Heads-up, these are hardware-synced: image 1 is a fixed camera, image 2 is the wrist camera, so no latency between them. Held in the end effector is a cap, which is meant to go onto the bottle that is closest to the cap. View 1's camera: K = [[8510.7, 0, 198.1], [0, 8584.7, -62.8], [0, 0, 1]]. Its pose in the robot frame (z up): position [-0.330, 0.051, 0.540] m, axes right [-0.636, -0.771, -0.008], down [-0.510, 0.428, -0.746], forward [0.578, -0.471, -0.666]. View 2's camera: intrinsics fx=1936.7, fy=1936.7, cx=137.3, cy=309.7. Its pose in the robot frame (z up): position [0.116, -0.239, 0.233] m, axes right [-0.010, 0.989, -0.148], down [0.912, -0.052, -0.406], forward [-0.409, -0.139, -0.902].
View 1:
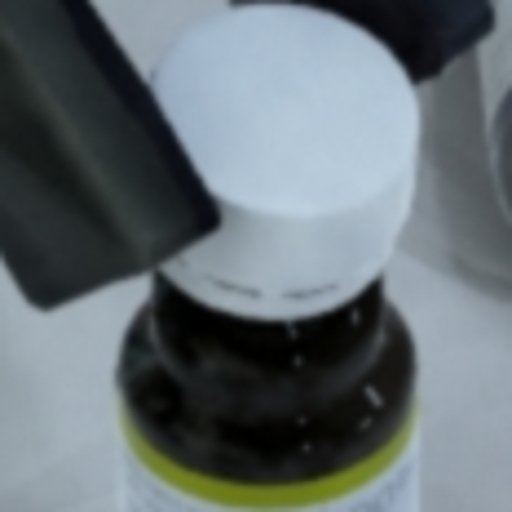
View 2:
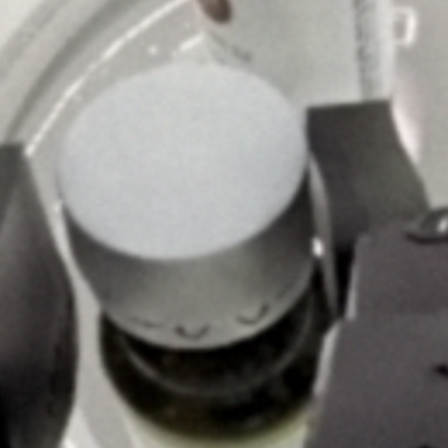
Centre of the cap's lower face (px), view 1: [264, 215]
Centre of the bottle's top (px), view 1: [267, 277]
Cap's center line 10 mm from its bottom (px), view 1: [279, 135]
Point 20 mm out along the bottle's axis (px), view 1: [266, 89]
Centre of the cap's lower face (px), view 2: [200, 252]
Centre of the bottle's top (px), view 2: [207, 281]
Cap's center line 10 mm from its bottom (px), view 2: [186, 182]
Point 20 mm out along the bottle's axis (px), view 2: [179, 180]
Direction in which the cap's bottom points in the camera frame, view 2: [0.15, 0.57, 0.81]
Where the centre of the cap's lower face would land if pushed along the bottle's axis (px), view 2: [208, 283]
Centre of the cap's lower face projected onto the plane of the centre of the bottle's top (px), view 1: [264, 276]
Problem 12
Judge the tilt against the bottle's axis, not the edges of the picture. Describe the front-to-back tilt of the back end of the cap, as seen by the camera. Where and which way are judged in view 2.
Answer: Leaning away from the camera
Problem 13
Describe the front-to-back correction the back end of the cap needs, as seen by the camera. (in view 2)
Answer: Leaning toward the camera
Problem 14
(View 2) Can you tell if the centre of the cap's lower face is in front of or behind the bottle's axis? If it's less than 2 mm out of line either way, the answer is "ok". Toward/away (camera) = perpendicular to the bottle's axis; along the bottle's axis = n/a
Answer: ok
